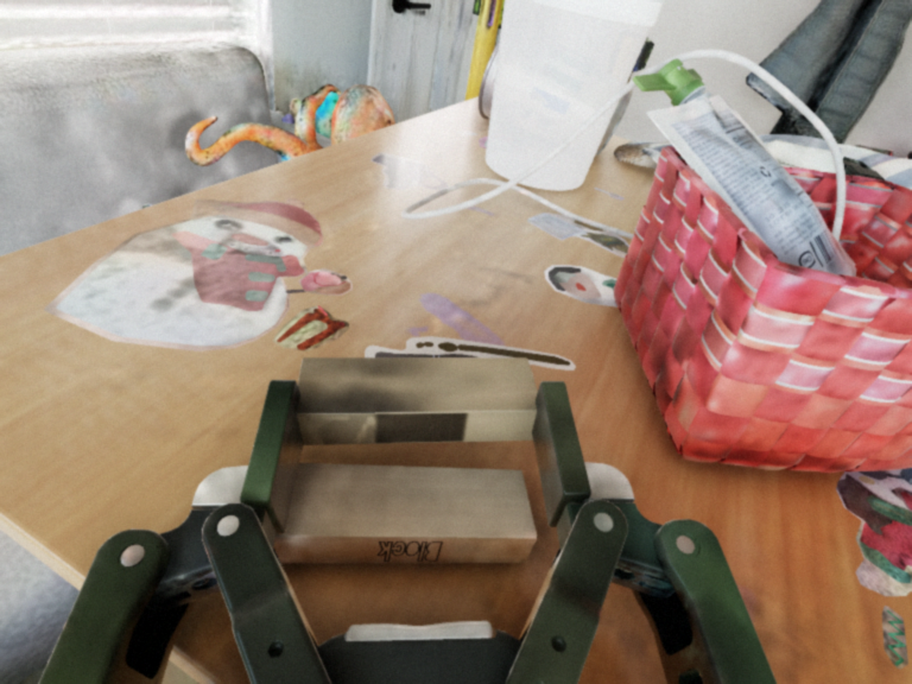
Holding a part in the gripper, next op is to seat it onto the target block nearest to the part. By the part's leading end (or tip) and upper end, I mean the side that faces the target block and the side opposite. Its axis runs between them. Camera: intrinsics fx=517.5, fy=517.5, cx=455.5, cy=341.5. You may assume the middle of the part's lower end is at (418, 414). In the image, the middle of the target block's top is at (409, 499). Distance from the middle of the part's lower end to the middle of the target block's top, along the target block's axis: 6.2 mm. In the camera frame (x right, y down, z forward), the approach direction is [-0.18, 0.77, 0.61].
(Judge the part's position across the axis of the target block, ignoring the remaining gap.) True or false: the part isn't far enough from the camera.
False
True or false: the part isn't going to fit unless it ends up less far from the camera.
True
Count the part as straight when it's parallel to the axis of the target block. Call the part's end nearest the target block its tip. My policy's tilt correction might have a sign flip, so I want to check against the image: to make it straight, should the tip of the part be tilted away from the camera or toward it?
The tip should be tilted toward the camera.
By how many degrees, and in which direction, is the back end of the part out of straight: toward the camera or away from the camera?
2°, toward the camera
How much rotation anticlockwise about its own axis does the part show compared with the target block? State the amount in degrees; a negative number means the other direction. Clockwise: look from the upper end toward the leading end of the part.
1
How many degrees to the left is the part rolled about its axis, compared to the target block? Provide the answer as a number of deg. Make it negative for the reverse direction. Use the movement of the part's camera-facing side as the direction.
-1
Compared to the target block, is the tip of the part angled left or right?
Right.
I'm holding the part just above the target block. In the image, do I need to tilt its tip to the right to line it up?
No
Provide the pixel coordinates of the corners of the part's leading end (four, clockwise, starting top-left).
(306, 389), (520, 387), (535, 441), (296, 446)
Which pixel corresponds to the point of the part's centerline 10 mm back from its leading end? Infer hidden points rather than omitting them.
(419, 393)
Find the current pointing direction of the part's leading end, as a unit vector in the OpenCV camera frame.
[-0.09, 0.76, 0.64]
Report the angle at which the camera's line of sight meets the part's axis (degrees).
42 deg
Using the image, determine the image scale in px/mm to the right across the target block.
3.4
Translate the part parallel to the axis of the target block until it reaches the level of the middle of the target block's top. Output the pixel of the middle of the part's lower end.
(415, 427)
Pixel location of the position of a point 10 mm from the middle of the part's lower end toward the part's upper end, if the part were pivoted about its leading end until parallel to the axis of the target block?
(422, 393)
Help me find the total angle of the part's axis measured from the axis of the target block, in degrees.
5 deg
